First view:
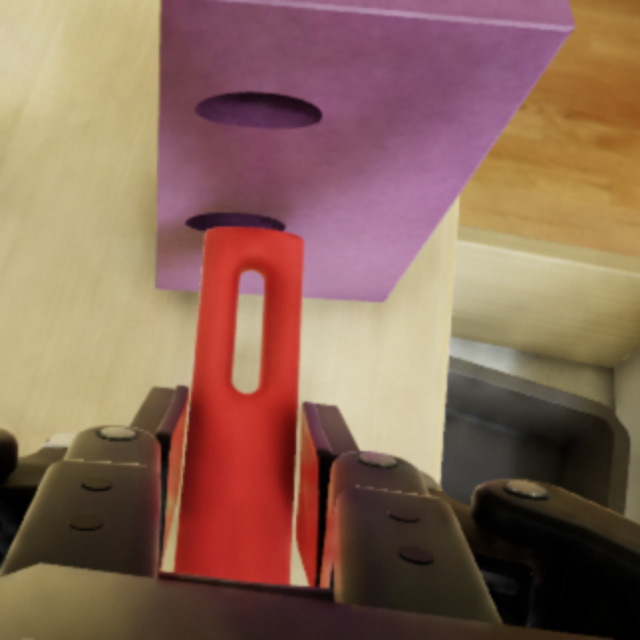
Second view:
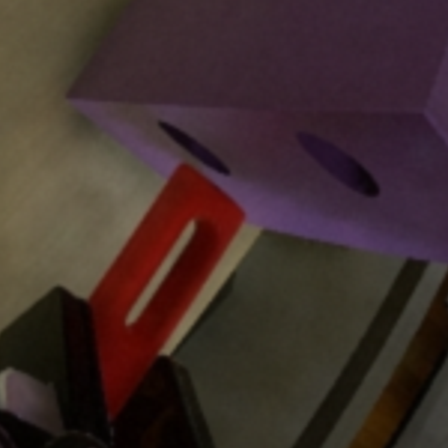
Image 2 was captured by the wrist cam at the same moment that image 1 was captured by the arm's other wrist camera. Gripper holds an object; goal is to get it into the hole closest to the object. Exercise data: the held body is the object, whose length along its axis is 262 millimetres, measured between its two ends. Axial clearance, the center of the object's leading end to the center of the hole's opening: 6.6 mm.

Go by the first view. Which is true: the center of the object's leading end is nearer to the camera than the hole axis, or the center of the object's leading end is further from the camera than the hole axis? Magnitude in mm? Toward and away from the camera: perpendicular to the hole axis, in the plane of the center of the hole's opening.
Nearer, 8.9 mm
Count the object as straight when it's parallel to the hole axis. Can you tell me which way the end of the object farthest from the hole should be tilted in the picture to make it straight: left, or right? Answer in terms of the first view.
Right
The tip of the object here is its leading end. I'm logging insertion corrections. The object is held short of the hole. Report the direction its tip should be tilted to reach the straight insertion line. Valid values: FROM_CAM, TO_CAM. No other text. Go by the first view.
FROM_CAM
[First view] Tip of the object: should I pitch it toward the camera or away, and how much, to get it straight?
Away, 2°
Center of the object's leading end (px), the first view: (255, 230)
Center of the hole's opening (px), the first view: (236, 223)
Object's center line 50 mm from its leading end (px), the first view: (236, 467)
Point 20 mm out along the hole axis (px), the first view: (234, 303)
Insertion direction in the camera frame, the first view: [0.02, -0.88, 0.47]
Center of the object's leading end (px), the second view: (218, 187)
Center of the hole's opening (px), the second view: (196, 149)
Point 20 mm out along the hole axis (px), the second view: (153, 224)
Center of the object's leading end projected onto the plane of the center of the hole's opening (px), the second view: (232, 161)
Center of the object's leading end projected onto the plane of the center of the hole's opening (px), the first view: (256, 204)
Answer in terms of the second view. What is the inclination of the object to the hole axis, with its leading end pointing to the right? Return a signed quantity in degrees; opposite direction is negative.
+4
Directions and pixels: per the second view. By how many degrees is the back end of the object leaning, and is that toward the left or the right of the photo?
4°, toward the left.
